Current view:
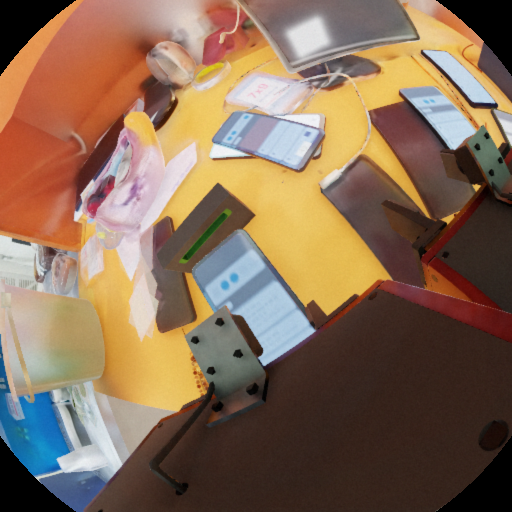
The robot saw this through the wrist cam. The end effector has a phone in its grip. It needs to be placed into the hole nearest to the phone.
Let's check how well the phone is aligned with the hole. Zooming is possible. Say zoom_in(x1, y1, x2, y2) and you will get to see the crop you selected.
zoom_in(100, 130, 340, 370)
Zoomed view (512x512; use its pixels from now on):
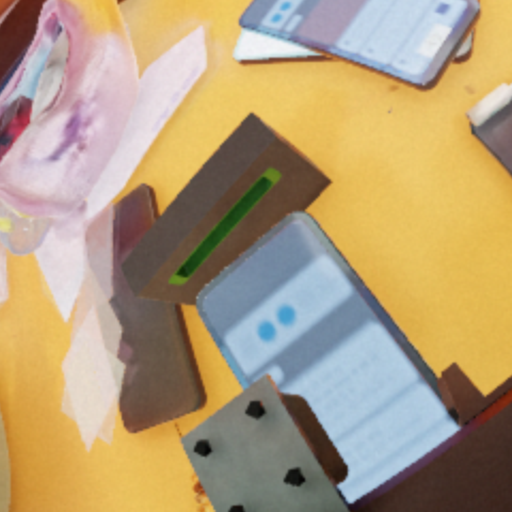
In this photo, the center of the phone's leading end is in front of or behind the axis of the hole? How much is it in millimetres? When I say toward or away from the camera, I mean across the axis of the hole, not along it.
in front, 16.3 mm
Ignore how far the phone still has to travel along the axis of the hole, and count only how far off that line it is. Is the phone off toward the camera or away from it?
toward
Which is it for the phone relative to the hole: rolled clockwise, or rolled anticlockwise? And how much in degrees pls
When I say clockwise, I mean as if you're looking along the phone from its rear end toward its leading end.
clockwise, 6 deg
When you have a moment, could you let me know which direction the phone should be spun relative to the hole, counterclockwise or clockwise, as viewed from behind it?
Counterclockwise
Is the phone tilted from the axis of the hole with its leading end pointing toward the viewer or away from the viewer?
toward
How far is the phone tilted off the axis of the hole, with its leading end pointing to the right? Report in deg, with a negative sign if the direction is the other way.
2
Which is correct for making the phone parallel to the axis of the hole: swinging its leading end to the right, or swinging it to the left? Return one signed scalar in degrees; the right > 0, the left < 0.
-2
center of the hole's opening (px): (222, 229)
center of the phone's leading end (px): (246, 254)
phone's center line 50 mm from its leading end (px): (307, 344)
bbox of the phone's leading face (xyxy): [197, 209, 298, 295]
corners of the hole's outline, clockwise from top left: (262, 175), (274, 183), (187, 278), (174, 274)
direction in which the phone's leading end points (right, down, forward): [-0.56, -0.75, 0.35]
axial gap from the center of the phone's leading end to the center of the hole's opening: 30.3 mm
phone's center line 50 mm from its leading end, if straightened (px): (310, 339)
